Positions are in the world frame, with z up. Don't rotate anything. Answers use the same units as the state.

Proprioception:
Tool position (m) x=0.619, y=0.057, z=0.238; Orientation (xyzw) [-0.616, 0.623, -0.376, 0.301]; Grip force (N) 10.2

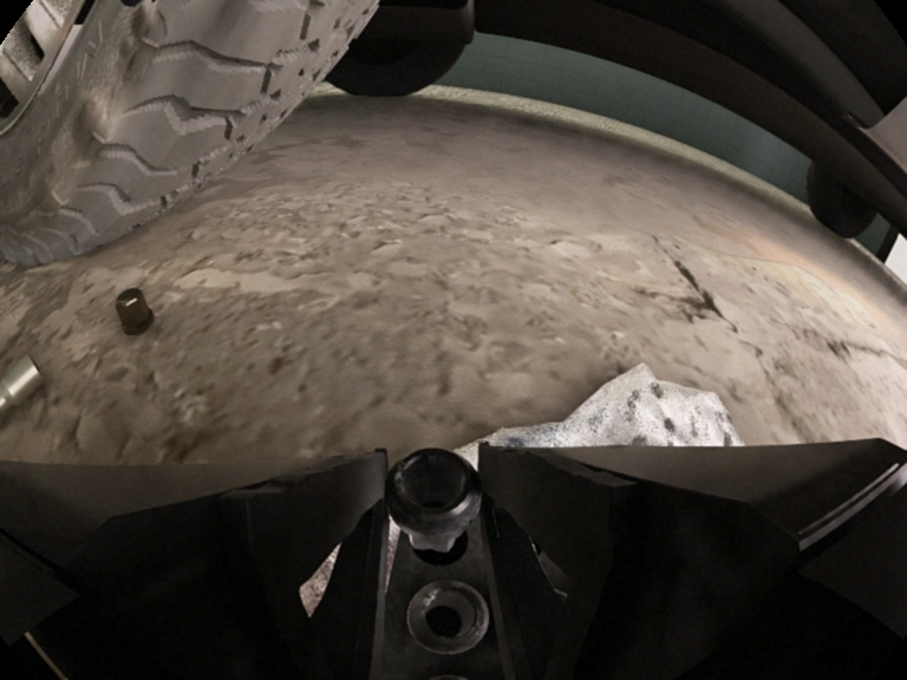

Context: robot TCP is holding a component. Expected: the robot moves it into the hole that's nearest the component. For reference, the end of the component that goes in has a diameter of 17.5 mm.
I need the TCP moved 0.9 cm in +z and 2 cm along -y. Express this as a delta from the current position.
x=0.000, y=-0.020, z=0.009

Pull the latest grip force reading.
10.2 N
